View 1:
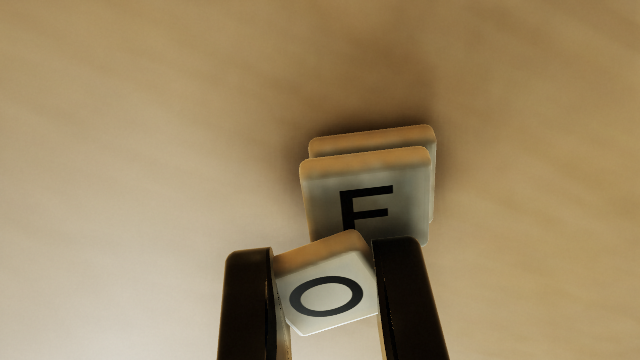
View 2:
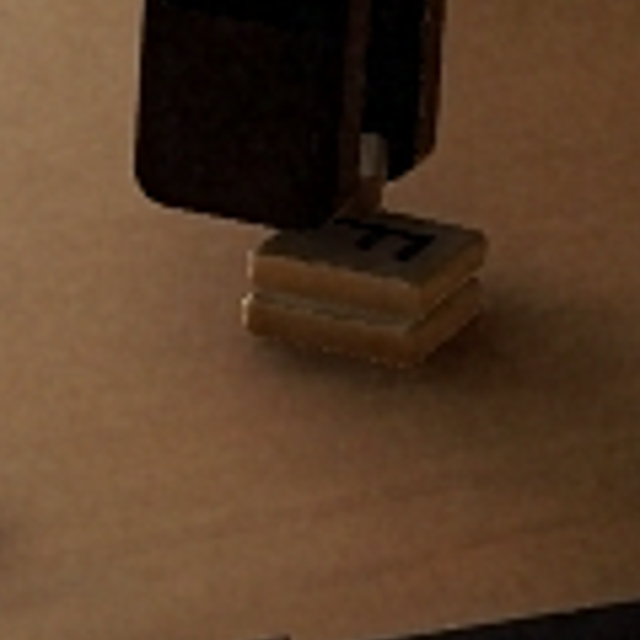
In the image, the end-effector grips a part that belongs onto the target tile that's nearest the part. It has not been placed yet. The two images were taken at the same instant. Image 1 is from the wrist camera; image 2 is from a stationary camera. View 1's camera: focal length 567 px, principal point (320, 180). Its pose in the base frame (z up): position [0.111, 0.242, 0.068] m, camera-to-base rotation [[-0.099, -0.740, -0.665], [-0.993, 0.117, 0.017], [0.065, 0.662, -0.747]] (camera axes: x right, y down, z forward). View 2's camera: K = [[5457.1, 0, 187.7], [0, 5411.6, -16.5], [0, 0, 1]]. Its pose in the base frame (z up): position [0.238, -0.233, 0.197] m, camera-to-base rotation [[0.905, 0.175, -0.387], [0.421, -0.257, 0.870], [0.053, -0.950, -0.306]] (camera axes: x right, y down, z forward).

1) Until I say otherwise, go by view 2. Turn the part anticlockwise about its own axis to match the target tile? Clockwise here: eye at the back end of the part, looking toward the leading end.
No
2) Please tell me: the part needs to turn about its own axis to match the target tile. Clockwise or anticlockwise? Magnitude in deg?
Clockwise, 20 degrees
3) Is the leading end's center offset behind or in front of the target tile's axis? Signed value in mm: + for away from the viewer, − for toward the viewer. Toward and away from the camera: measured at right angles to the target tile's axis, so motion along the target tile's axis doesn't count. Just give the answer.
11.7
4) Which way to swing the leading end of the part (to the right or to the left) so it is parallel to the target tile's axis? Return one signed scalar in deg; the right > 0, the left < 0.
-2
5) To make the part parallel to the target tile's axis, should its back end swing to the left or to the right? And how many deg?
Right, 2 degrees
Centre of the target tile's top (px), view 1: (368, 215)
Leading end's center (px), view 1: (325, 276)
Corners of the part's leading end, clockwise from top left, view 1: (245, 263), (355, 223), (398, 287), (299, 319)
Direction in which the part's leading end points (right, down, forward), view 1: [-0.06, -0.70, 0.72]
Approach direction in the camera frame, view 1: [-0.07, -0.66, 0.75]
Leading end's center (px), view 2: (292, 184)
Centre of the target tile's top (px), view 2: (369, 238)
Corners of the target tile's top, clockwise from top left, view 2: (243, 248), (320, 193), (493, 229), (421, 286)
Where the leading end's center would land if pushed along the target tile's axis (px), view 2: (292, 193)
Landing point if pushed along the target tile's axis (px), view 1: (324, 271)
